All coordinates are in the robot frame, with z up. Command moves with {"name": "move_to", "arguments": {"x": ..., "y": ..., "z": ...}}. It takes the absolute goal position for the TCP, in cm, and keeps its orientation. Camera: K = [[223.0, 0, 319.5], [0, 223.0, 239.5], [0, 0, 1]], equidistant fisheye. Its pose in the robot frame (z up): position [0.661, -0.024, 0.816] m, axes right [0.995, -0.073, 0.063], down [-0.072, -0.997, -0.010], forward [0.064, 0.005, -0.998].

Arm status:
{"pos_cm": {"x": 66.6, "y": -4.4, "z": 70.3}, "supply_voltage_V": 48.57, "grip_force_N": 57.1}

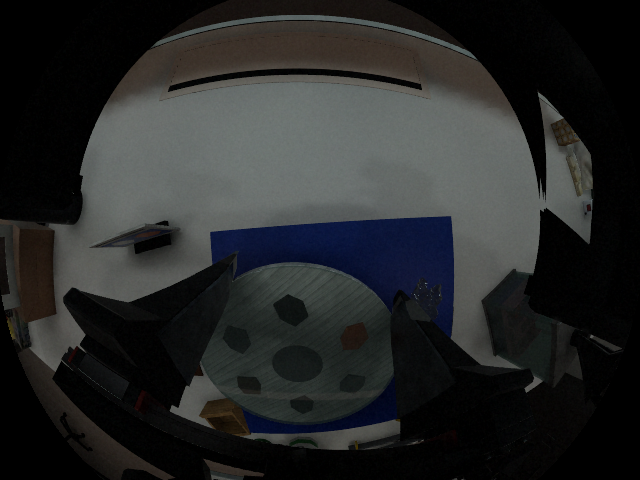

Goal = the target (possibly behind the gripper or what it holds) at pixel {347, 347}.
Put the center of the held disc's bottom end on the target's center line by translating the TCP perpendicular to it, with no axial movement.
{"name": "move_to", "arguments": {"x": 69.9, "y": -4.6, "z": 70.3}}
